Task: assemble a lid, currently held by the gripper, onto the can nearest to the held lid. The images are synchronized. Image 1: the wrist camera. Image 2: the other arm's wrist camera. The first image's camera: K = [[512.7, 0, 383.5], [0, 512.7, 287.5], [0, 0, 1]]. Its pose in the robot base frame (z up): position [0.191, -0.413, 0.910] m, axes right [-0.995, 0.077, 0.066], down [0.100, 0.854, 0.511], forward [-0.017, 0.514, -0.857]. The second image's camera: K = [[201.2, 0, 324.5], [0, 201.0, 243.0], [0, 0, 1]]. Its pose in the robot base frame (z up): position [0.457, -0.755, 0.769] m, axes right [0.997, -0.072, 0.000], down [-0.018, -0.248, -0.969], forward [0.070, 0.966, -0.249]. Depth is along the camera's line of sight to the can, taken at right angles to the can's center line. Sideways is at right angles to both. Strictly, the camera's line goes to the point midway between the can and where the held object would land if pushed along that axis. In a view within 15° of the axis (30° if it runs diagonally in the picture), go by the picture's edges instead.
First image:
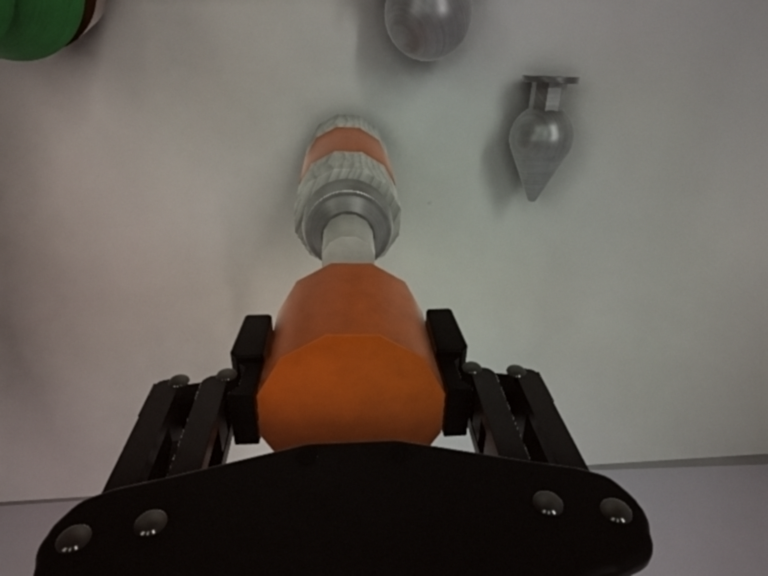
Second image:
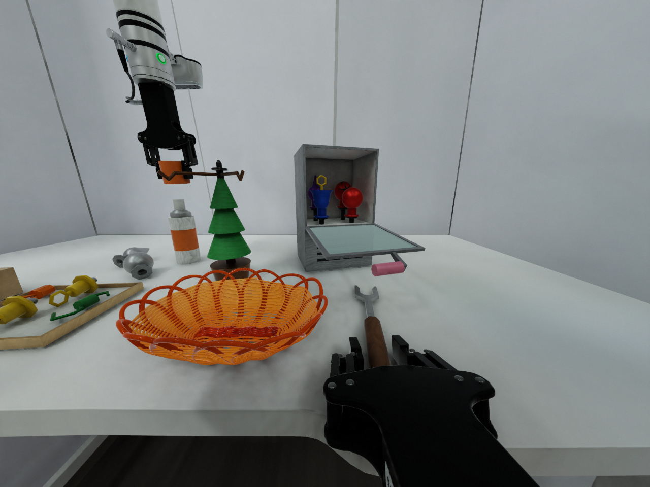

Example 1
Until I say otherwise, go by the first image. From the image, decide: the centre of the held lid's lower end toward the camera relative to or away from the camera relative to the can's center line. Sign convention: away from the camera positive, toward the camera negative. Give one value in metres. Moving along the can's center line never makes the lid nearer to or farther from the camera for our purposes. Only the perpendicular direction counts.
0.007

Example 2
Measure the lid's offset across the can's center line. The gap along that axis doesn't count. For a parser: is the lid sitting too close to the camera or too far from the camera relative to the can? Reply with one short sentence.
It is too far from the camera.

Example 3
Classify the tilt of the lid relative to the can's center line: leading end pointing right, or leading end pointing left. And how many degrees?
0°

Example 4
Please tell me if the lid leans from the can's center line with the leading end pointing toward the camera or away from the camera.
Away

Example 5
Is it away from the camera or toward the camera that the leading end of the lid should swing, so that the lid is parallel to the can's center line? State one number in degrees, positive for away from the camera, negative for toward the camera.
-6

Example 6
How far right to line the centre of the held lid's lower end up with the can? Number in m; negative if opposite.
0.000

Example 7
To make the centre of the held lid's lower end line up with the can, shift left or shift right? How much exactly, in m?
0.000 m
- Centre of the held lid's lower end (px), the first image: [350, 328]
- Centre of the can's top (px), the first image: [348, 261]
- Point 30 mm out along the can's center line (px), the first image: [349, 309]
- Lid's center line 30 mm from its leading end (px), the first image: [351, 388]
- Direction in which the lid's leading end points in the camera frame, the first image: [-0.06, -0.42, 0.90]
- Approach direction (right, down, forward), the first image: [-0.07, -0.51, 0.86]
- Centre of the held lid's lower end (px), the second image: [177, 183]
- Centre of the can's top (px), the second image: [178, 199]
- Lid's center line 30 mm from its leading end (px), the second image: [173, 167]
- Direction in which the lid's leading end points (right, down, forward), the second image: [0.00, 0.94, 0.34]
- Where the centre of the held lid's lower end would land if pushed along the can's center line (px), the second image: [180, 199]
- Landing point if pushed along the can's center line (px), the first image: [349, 278]
